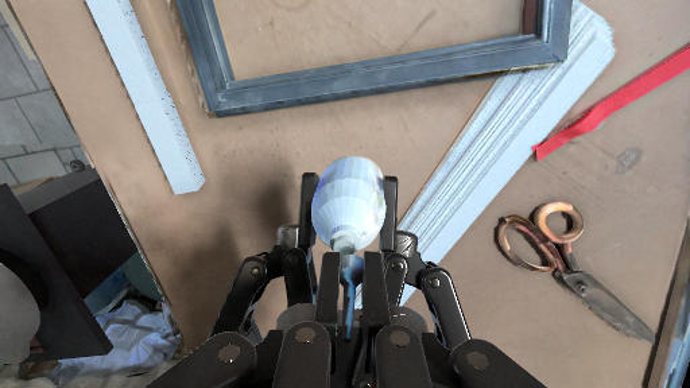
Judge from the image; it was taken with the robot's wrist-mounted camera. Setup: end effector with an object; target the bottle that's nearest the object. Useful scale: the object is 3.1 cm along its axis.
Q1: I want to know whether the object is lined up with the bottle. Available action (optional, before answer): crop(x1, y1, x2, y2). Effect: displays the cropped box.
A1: crop(280, 218, 450, 388)
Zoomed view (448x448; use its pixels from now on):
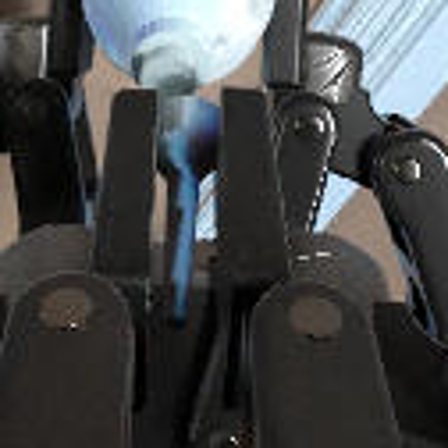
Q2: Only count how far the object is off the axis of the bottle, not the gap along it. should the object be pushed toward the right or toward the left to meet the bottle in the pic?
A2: toward the left
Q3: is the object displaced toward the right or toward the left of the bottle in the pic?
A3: toward the right
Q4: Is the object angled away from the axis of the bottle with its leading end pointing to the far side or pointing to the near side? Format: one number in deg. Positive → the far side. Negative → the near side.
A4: -11
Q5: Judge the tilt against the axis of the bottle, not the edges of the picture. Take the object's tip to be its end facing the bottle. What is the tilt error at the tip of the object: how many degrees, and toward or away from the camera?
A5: 11° toward the camera
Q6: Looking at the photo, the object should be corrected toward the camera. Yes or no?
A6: Yes
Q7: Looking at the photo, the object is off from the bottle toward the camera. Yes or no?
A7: No
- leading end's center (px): (186, 125)
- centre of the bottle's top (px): (168, 80)
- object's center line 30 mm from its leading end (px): (174, 309)
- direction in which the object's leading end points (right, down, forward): [0.07, -0.58, 0.81]
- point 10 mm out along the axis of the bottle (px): (164, 118)
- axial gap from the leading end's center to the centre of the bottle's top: 6.9 mm
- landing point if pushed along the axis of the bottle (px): (188, 99)
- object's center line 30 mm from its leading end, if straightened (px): (175, 277)
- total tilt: 11°
